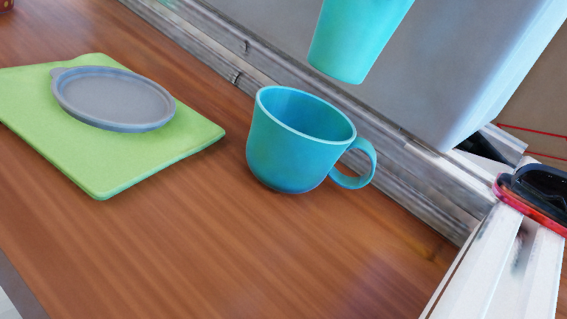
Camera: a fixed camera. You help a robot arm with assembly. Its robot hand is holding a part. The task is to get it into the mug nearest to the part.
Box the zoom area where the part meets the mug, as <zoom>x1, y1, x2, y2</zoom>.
<zoom>200, 0, 470, 270</zoom>
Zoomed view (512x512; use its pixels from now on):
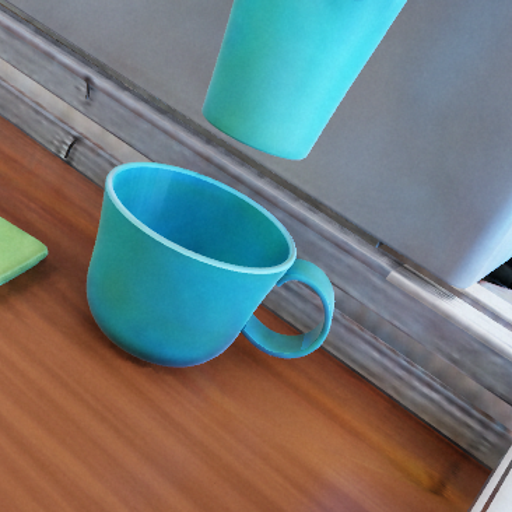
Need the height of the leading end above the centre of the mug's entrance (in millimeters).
27.8
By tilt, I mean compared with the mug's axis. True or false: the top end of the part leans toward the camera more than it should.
False
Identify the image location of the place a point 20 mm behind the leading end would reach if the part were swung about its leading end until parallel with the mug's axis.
[286, 62]
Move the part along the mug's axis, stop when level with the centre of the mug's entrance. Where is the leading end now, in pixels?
[211, 224]
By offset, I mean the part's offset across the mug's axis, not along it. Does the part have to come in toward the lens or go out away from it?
out
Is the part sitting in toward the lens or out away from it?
in
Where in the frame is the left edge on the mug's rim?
[116, 172]
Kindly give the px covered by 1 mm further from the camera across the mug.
1.3
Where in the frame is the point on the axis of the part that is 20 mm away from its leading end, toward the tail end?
[286, 62]
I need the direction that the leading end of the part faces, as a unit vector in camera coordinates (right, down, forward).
[-0.36, 0.82, 0.44]
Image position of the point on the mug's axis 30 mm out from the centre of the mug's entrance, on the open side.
[246, 115]
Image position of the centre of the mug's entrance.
[203, 211]
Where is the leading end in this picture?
[253, 135]
